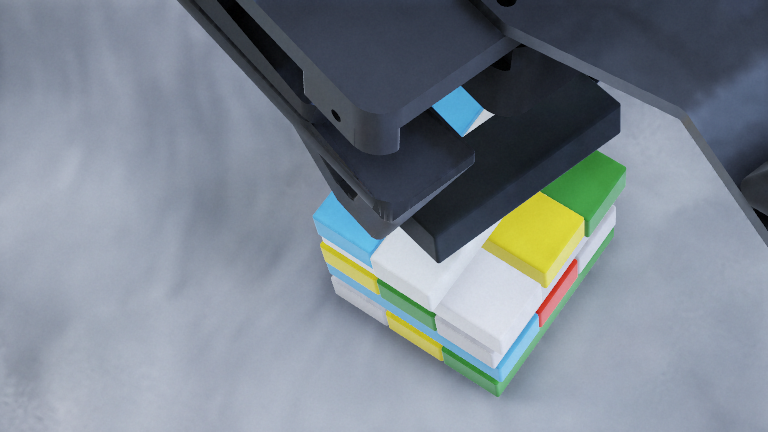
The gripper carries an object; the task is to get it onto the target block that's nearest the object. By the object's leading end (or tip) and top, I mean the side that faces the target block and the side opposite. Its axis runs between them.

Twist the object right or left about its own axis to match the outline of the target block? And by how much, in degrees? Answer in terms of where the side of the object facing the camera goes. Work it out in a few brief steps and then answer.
Across its leading end, its midline runs from (413, 241) to (596, 111)
Matched to the target block, that would run from (436, 258) to (573, 96)
So it's rolled about 15° left
So: right, 15 degrees

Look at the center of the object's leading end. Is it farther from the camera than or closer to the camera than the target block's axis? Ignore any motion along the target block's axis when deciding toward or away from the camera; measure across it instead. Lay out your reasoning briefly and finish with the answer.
Leading end at (506, 175), target block at (536, 228)
Gap along the axis ≈ 27.6 mm
Pushed straight on, it lands at (511, 227)
Its miss has a component of 3.3 px farther from the camera
Scale that way ≈ 4.06 px/mm
Offset = 3.3 / 4.06 = 0.8 mm
So: farther

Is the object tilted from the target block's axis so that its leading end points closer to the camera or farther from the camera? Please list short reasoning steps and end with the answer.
Leading end at (506, 175)
10 mm back along its center line: (504, 146)
If it were straight, that would be at (504, 155)
The difference has a component of 8.7 px farther from the camera
At about 4.32 px/mm, that's 8.7 / 4.32 = 2.0 mm
Its top leans asin(2.0 / 10) = 12° that way, so its leading end points closer to the camera
So: closer
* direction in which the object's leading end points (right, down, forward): [0.10, 0.58, 0.81]
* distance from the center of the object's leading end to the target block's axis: 5.6 mm
